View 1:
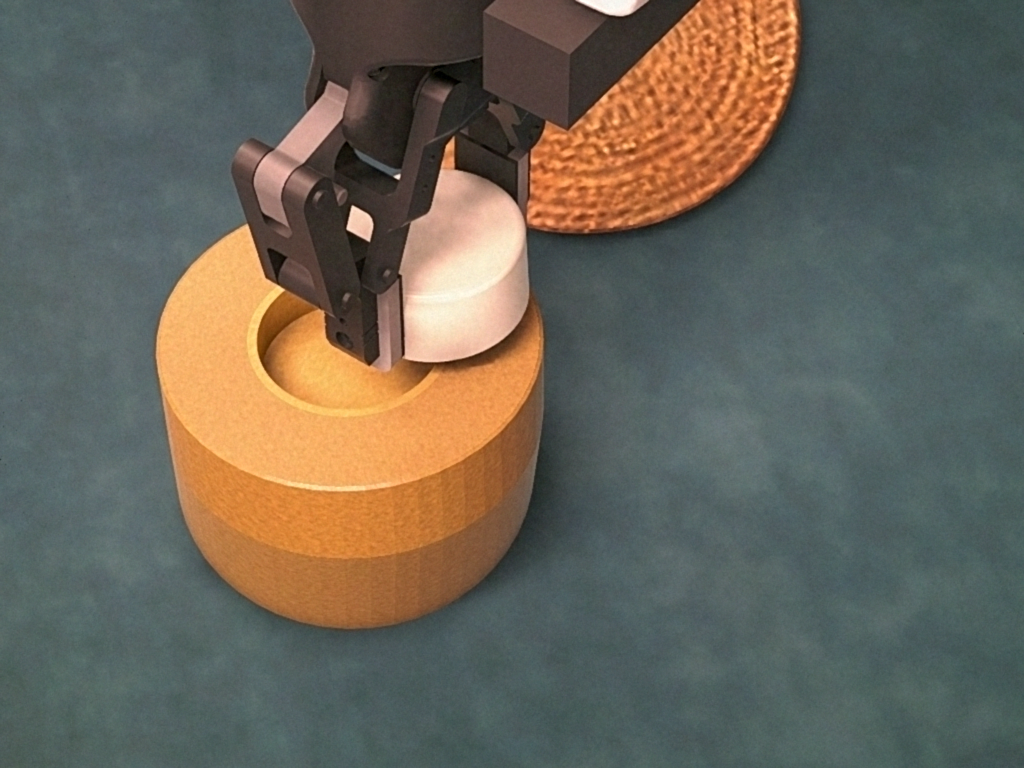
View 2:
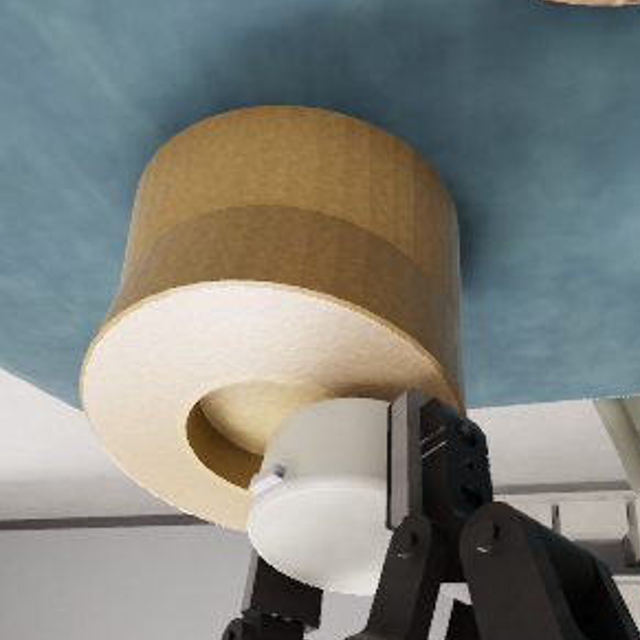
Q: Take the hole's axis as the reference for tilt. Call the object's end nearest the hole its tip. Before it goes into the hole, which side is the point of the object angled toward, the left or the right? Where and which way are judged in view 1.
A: It's angled toward the right.

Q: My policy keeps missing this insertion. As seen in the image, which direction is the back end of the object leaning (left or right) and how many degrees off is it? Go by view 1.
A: Left, 2 degrees

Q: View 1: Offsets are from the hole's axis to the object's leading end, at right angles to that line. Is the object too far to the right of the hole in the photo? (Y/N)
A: Y

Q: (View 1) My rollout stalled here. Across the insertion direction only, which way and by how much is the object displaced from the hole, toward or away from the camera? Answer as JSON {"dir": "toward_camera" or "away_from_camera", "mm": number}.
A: {"dir": "away_from_camera", "mm": 5.2}

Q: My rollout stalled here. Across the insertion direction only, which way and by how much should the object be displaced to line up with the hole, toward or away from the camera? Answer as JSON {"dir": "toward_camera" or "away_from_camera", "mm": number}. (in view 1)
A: {"dir": "toward_camera", "mm": 5.2}

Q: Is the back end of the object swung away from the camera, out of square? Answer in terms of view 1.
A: Yes

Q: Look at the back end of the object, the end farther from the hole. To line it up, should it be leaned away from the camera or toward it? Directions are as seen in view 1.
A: Toward it
